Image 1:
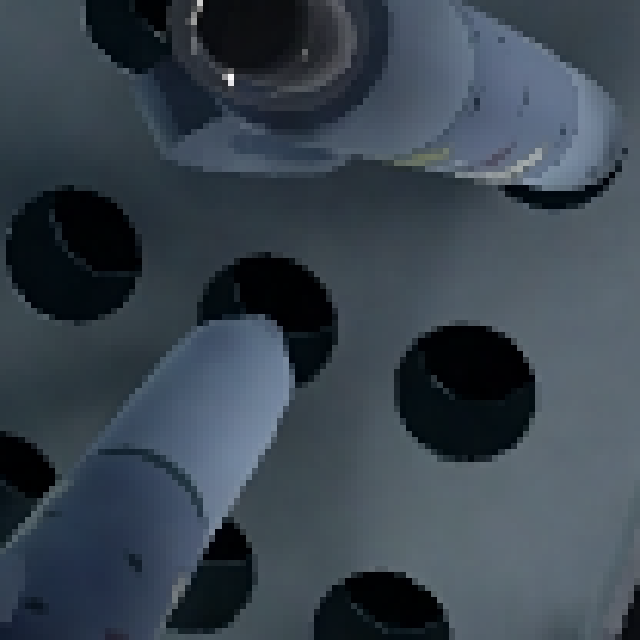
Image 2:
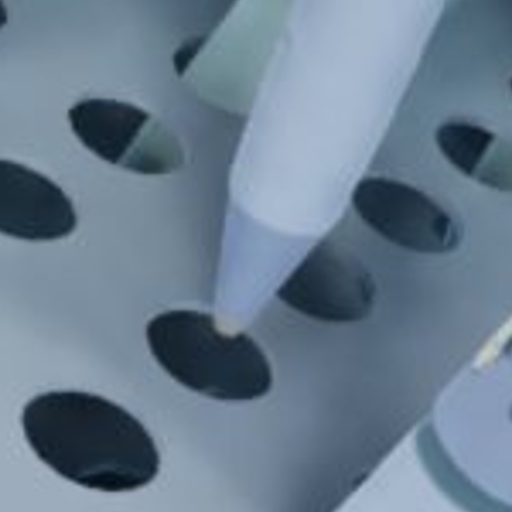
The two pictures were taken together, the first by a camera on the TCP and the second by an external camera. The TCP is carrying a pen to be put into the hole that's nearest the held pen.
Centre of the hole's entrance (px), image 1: (266, 324)
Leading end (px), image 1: (266, 330)
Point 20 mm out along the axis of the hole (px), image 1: (233, 382)
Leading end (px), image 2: (226, 328)
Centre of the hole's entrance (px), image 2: (211, 350)
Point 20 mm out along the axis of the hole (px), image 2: (300, 170)
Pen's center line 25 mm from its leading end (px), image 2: (334, 82)
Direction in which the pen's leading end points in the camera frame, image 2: [-0.35, 0.77, 0.53]
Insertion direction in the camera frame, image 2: [-0.37, 0.73, 0.58]
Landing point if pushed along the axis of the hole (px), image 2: (213, 354)
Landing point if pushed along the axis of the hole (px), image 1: (270, 321)
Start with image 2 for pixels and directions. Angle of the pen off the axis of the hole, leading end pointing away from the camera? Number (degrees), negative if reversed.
-3
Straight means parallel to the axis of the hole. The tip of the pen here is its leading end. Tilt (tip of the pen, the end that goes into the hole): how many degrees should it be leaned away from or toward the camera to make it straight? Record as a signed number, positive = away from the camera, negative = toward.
3°
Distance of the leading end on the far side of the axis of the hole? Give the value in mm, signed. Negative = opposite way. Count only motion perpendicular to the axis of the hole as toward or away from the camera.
-0.4
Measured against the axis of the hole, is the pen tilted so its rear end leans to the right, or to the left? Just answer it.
Left
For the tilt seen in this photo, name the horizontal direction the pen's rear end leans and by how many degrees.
Left, 2°
